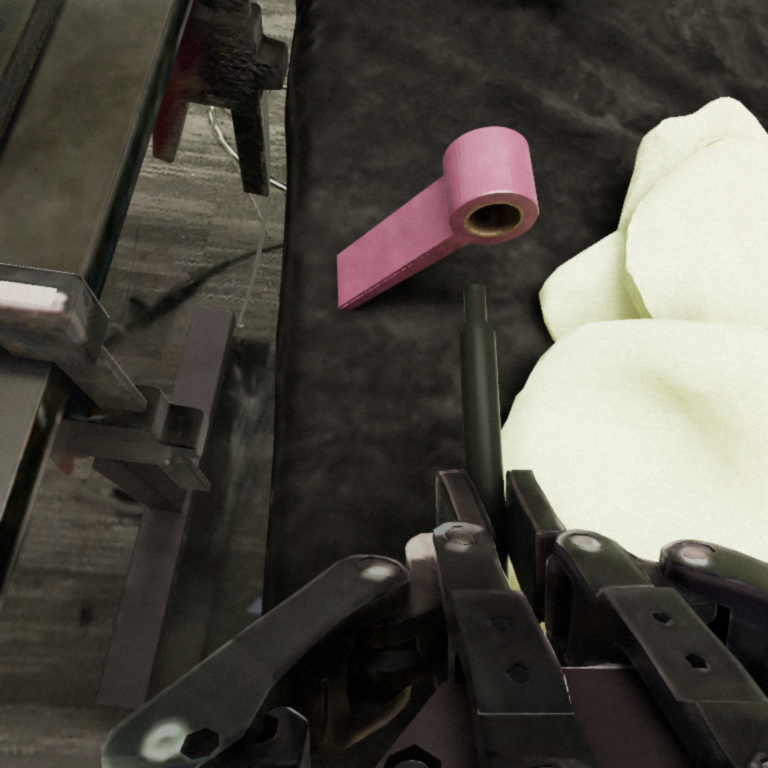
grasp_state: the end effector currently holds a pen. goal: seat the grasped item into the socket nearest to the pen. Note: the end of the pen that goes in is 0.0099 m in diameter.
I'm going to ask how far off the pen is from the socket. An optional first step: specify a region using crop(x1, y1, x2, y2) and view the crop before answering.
crop(330, 130, 590, 390)
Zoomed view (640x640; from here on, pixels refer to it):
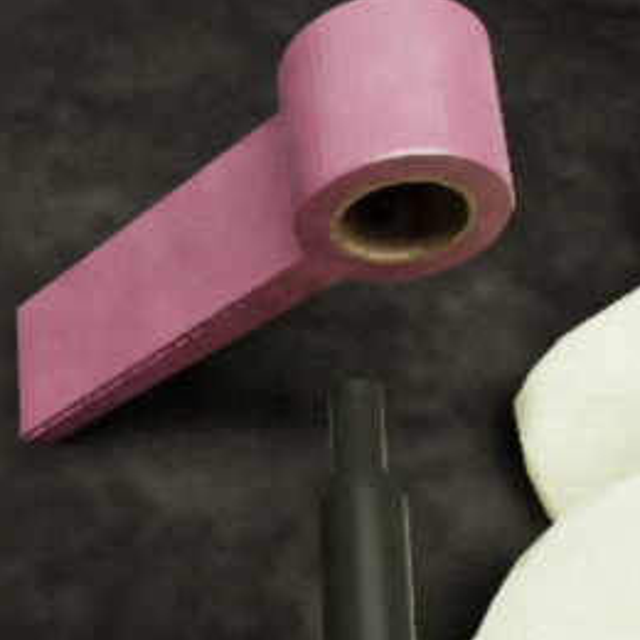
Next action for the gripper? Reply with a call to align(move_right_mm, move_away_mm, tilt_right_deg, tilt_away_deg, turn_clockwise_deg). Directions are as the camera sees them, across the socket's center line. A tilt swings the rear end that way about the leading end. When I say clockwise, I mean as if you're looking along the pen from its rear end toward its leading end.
align(7.7, -4.3, 4, -11, 0)
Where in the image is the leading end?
[354, 387]
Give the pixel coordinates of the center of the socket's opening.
[403, 221]
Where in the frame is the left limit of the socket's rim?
[337, 232]
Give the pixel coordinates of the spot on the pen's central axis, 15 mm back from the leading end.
[361, 516]
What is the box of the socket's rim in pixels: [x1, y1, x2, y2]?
[337, 181, 470, 259]
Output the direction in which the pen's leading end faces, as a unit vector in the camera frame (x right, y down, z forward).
[-0.03, -0.99, 0.16]
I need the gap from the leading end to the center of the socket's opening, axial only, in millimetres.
17.8
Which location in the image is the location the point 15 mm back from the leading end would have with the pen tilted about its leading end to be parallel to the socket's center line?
[368, 507]
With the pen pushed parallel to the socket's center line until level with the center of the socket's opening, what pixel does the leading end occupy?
[339, 253]
